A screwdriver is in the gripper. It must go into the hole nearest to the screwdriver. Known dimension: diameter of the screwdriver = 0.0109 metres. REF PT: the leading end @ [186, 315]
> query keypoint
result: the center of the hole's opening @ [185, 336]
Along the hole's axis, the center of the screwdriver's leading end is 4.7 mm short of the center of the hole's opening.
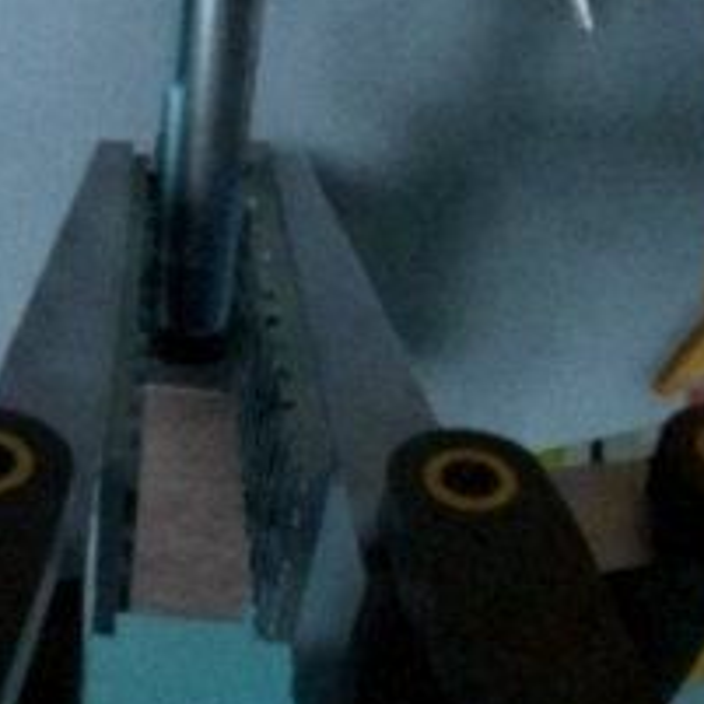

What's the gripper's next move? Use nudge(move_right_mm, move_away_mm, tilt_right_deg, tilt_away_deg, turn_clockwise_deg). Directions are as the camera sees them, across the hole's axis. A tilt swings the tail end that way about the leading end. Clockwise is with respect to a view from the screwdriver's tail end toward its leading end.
nudge(0.1, 1.7, 0, 2, 0)
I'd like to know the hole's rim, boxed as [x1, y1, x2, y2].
[134, 310, 236, 366]
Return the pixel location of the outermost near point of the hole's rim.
[182, 365]
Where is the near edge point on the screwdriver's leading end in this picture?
[184, 338]
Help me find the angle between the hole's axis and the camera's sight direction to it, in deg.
56
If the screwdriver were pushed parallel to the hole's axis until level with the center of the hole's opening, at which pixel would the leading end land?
[183, 343]
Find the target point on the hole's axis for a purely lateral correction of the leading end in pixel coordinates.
[187, 308]
